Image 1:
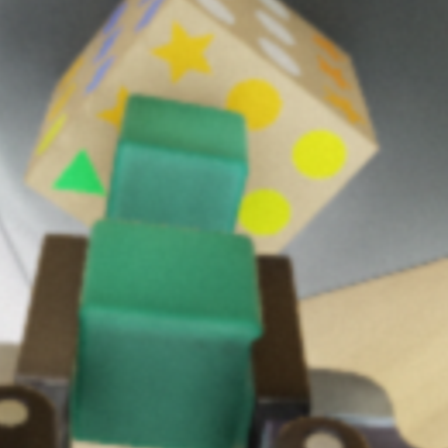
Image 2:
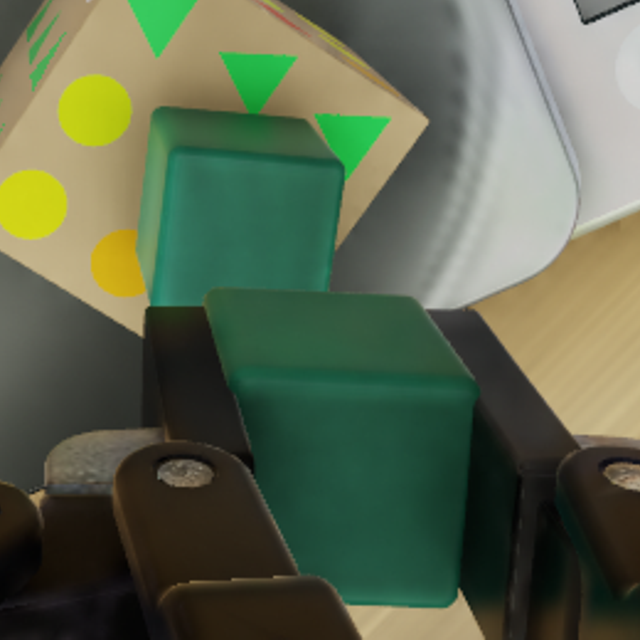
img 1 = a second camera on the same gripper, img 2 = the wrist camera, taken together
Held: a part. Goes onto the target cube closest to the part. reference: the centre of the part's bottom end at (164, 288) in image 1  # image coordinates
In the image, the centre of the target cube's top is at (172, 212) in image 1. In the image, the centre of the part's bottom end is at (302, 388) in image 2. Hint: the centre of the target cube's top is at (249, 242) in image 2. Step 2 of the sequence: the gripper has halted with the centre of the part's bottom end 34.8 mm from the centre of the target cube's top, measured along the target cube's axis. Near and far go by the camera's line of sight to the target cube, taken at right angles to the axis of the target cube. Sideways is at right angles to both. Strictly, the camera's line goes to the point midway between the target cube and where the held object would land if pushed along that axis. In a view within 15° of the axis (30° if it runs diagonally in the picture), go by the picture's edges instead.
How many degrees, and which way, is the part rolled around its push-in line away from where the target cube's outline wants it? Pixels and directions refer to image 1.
3° counterclockwise.
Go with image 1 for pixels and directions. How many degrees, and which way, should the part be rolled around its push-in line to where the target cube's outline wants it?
3° clockwise.
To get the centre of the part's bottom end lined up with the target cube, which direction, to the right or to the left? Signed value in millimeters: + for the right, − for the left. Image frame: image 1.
0
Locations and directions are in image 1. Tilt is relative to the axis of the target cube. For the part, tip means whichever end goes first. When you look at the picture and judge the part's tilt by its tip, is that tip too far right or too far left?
The tip is too far left.
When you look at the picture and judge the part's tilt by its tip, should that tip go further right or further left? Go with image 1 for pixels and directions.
The tip should go further right.
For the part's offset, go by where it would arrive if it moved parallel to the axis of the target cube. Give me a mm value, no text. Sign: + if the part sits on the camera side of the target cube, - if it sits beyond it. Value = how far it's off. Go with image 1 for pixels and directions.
5
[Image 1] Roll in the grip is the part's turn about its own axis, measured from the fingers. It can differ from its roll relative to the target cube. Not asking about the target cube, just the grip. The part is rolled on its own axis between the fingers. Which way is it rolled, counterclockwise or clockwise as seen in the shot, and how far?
Clockwise, 2°
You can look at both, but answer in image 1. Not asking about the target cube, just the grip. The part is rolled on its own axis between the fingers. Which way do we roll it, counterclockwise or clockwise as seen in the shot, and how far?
Counterclockwise, 2°
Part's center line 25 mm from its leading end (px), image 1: (161, 388)
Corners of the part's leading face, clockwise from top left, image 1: (93, 212), (255, 231), (229, 358), (79, 341)
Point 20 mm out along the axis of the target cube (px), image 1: (168, 267)
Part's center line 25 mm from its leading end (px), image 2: (347, 494)
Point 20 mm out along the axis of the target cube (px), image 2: (276, 297)
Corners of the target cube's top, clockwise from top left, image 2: (171, 149), (349, 165), (324, 332), (151, 319)
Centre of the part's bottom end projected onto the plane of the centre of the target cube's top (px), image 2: (251, 278)
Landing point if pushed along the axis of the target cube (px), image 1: (172, 187)
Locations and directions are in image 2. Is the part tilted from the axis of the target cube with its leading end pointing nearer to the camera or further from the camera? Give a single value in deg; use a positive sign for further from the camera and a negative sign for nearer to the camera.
+2
